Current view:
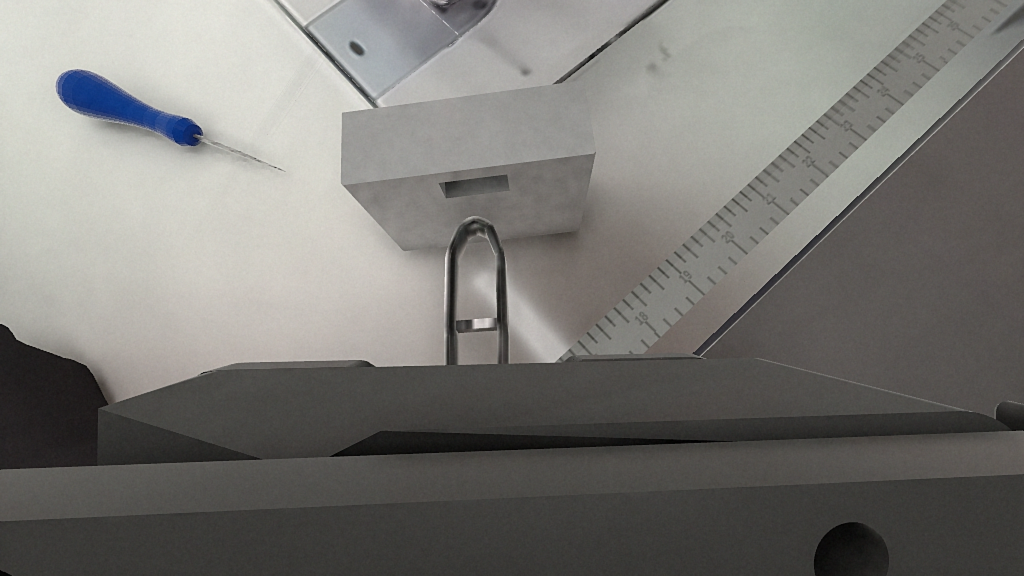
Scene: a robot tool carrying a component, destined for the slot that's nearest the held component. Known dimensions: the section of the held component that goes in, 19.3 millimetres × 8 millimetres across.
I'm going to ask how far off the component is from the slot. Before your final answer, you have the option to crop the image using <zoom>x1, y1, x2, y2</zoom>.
<zoom>330, 130, 640, 440</zoom>
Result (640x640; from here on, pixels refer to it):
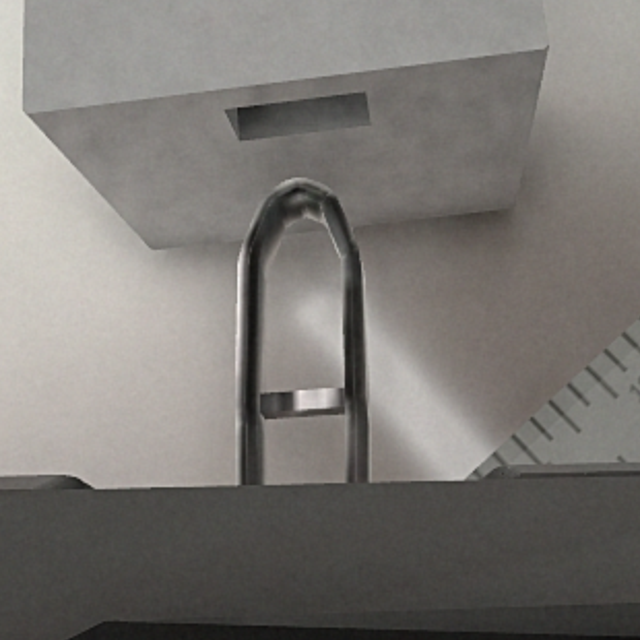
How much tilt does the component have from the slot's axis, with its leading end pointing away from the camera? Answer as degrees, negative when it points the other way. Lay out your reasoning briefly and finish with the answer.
If it were straight, the component would be seen about 65° from end-on
It's seen about 59° from end-on
Its tail end leans 65 - 59 = 6° closer to the camera, so its leading end points farther from the camera
Answer: 6
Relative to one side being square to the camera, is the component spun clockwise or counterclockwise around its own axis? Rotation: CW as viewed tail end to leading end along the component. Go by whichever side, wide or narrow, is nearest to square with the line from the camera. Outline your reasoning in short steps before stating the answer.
Across its leading end, its midline runs from [280, 191] to [325, 188]
Square to the camera, that would run from [280, 189] to [325, 190]
So it's rolled about 10° counterclockwise
Answer: counterclockwise
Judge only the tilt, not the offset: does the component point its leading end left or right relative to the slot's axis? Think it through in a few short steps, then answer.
Leading end at [302, 189]
30 mm back along its center line: [300, 358]
If it were straight, that would be at [316, 363]
The difference has a component of 15.7 px left
At about 6.42 px/mm, that's 15.7 / 6.42 = 2.4 mm
Its tail end leans asin(2.4 / 30) = 5° that way, so its leading end points right
Answer: right
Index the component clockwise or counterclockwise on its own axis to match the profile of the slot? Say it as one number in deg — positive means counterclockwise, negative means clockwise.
-1
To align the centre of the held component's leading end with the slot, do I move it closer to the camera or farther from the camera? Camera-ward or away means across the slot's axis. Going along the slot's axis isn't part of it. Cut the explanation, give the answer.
closer
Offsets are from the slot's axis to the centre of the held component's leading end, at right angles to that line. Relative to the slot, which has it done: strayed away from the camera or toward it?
away
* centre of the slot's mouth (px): [299, 117]
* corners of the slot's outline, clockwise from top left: [223, 109], [365, 91], [371, 125], [239, 141]
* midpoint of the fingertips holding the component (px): [306, 630]
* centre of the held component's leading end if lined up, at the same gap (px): [303, 156]
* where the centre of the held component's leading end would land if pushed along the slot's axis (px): [300, 153]
